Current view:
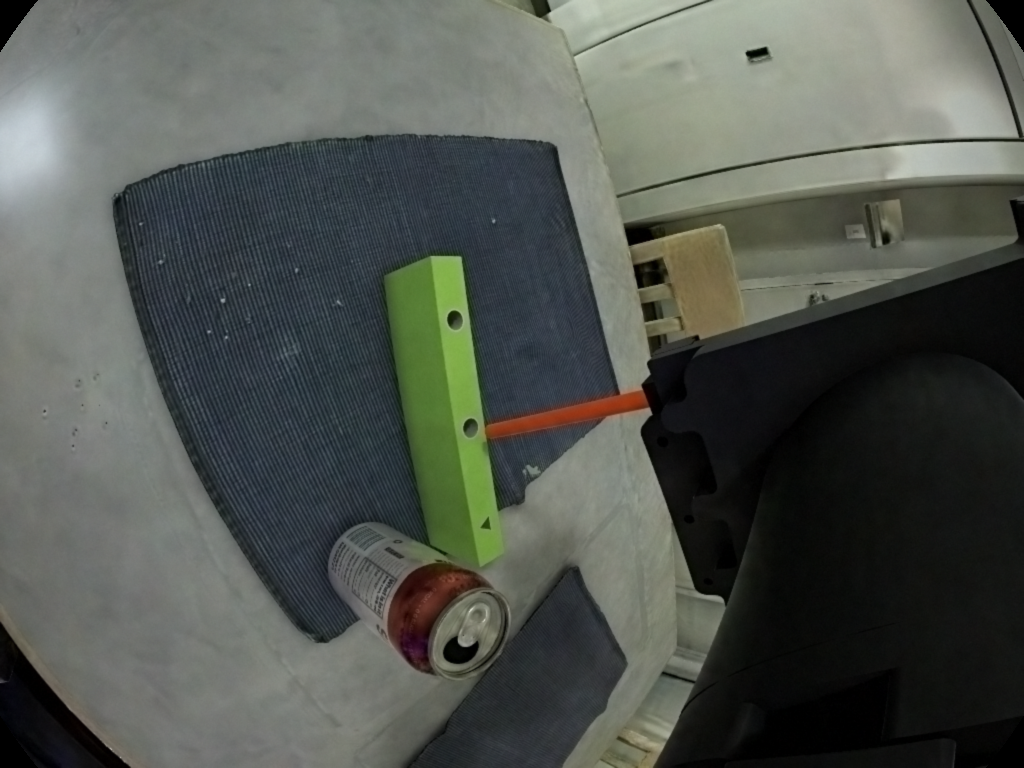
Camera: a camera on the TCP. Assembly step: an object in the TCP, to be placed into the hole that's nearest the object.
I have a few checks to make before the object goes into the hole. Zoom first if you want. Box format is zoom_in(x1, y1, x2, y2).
zoom_in(430, 360, 530, 460)
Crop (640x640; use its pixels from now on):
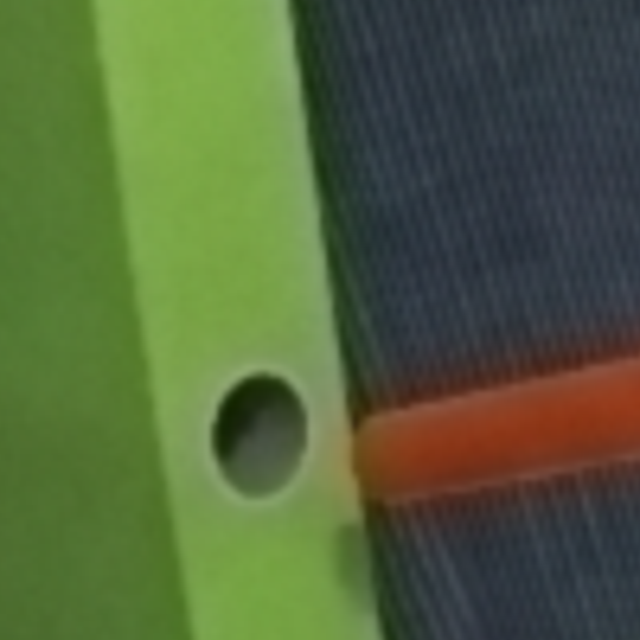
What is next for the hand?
Tilt the object's tail end 12 degrees toward the bottom of the picture and 4 degrees to the far side, pivoting on its leading end. Shift the object 0.16 cm to the far side. Then slide it straight in.
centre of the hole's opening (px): [260, 435]
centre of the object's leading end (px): [382, 459]
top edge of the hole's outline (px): [268, 373]
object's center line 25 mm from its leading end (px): [564, 422]
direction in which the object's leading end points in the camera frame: [-0.68, 0.21, 0.71]
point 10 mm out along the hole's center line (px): [327, 443]
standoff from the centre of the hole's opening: 1.99 cm
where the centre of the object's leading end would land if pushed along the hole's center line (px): [247, 443]
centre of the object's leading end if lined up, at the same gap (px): [396, 451]
